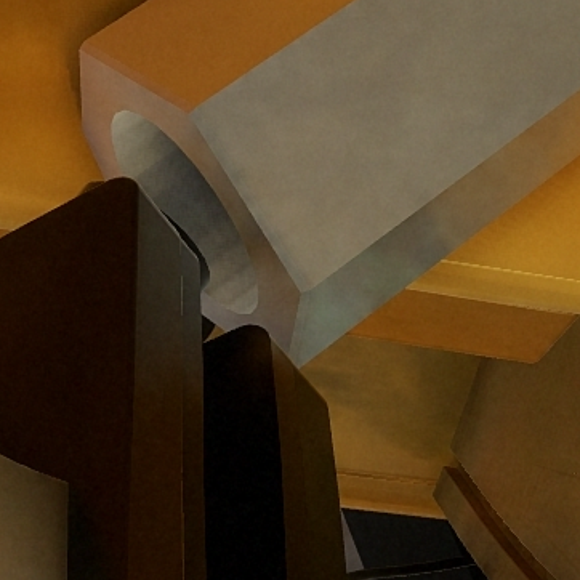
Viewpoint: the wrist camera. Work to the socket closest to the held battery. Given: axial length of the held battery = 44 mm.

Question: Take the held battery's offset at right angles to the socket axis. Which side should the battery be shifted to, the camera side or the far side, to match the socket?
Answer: The far side, 3 mm.

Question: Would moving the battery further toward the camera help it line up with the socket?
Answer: No

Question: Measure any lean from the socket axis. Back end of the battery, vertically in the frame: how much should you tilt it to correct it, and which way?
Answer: 17°, up

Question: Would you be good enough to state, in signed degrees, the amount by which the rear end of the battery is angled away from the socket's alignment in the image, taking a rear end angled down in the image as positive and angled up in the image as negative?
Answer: +17°

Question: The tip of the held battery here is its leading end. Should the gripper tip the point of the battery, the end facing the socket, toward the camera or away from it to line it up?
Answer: Toward the camera

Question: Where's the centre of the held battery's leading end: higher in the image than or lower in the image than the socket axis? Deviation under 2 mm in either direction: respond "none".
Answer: none

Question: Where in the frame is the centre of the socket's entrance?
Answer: [182, 213]

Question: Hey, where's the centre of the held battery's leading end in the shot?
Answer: [147, 232]

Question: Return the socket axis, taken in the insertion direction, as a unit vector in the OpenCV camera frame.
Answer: [0.78, -0.52, 0.34]

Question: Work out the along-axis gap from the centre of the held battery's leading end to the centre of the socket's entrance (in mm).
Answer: 4

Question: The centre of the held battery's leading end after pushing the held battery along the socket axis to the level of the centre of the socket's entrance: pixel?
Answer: [192, 201]
